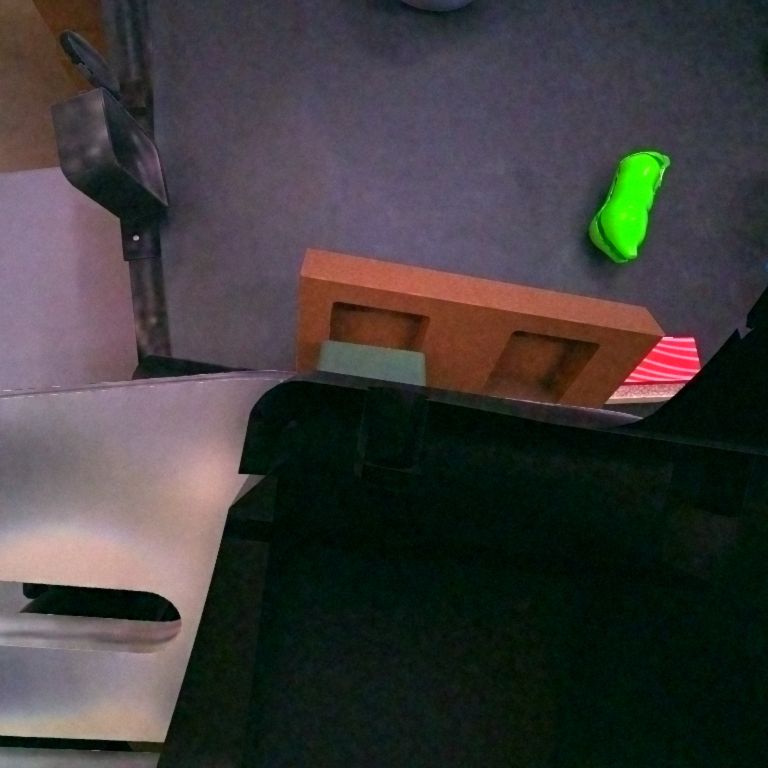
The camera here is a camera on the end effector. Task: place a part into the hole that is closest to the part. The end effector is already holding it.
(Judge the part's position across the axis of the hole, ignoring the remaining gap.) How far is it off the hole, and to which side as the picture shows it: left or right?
1.8 mm to the left

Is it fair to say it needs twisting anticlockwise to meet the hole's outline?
No

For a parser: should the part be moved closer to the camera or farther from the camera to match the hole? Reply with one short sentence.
It should be moved closer to the camera.

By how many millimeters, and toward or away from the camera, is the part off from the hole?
1.9 mm away from the camera.

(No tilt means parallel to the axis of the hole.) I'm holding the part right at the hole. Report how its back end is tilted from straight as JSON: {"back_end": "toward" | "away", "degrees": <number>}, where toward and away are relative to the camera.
{"back_end": "away", "degrees": 6}

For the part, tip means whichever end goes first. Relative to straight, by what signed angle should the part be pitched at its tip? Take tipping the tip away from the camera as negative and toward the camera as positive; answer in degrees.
-6°
